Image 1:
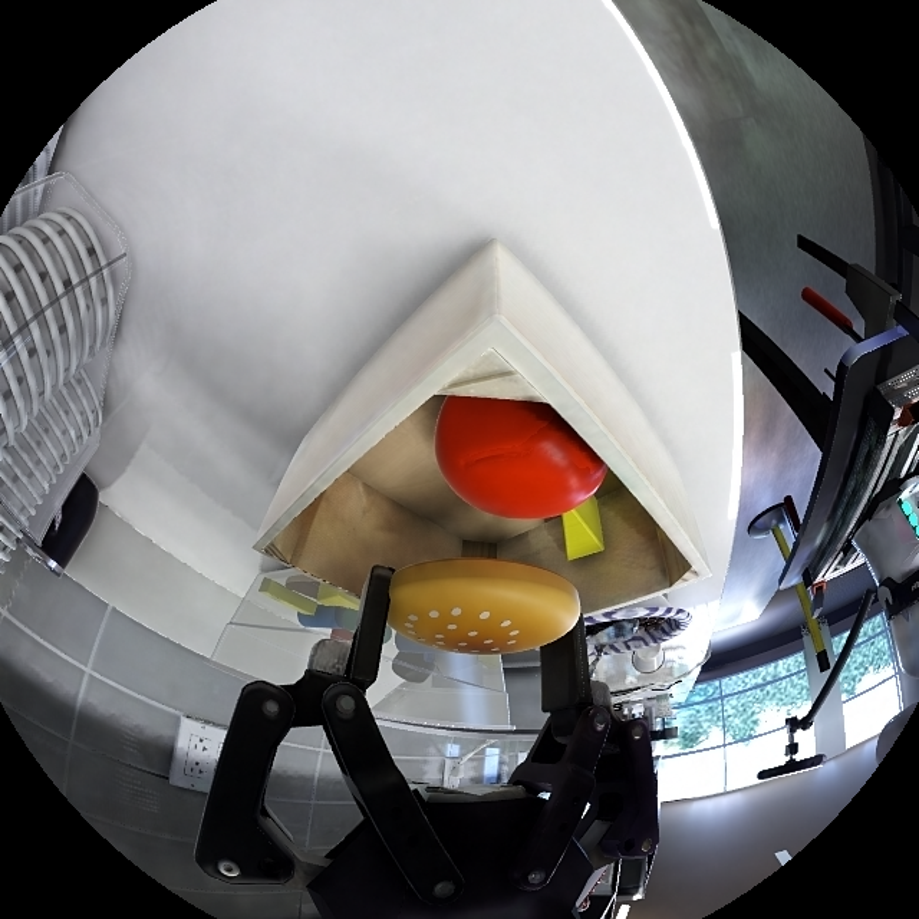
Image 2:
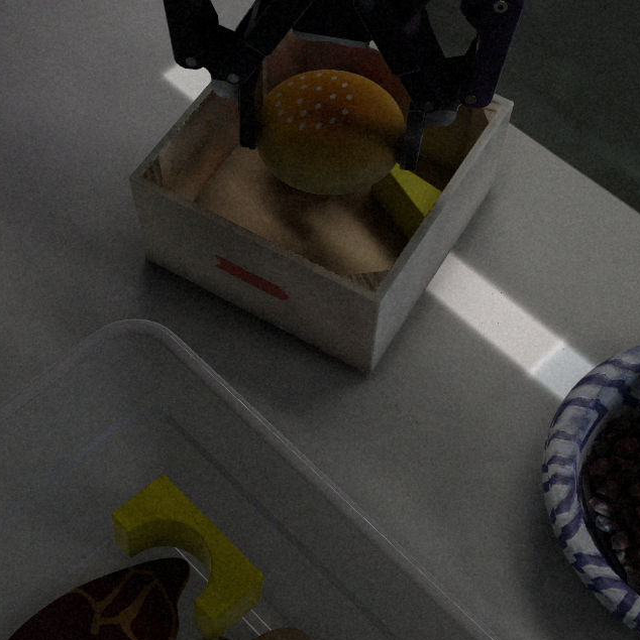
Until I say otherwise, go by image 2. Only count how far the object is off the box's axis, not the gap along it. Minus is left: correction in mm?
-2 mm

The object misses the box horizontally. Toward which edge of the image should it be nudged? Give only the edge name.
left

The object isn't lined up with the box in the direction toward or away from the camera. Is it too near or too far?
Too near

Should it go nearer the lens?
No

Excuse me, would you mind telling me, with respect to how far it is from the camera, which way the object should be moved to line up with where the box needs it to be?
Farther from the camera
